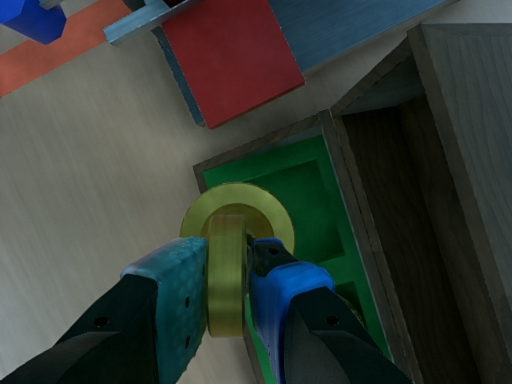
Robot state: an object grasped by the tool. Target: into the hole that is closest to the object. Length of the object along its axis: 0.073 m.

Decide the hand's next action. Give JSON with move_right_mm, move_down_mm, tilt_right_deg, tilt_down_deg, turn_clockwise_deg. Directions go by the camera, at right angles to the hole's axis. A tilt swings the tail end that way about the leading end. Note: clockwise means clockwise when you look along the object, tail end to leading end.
{"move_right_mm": 12.1, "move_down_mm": -3.8, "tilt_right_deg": -9, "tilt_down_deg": -3, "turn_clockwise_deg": 0}
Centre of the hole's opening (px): (281, 220)
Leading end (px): (237, 237)
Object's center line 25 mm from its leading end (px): (234, 249)
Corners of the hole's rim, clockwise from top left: (219, 186), (315, 156), (346, 255), (248, 282)
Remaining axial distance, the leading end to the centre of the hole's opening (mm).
Unclear when looking along the axis: about 26 to 47 mm. A side view would help.
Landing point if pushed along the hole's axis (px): (253, 229)
